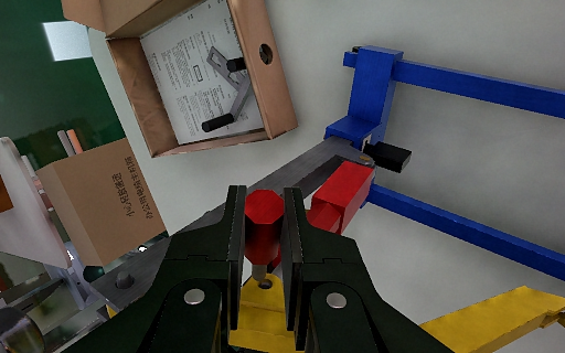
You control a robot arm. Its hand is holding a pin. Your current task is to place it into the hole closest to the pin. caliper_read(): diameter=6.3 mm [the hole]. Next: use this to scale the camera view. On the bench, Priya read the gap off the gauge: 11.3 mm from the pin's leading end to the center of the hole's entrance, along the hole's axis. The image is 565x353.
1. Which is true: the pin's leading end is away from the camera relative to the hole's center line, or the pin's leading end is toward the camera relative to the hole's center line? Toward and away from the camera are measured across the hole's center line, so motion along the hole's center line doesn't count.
Toward
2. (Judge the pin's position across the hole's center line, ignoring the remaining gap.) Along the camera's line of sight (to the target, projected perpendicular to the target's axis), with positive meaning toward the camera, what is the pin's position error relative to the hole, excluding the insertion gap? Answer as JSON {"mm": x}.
{"mm": 7.5}
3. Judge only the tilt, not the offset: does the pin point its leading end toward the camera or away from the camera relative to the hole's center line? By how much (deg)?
24.8° away
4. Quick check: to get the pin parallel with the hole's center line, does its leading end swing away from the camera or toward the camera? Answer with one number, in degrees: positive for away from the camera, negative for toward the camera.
-24.8
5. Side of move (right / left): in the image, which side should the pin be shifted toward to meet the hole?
Right
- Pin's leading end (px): (258, 276)
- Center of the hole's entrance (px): (265, 283)
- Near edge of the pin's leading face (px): (258, 282)
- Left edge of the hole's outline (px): (258, 282)
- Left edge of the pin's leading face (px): (252, 275)
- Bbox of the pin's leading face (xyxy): [252, 270, 265, 282]
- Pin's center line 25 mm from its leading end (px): (260, 250)
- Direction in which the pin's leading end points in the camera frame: [-0.08, 0.59, 0.80]
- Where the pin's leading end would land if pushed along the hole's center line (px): (257, 295)
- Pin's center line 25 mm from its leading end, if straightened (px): (262, 228)
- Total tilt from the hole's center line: 24.8°
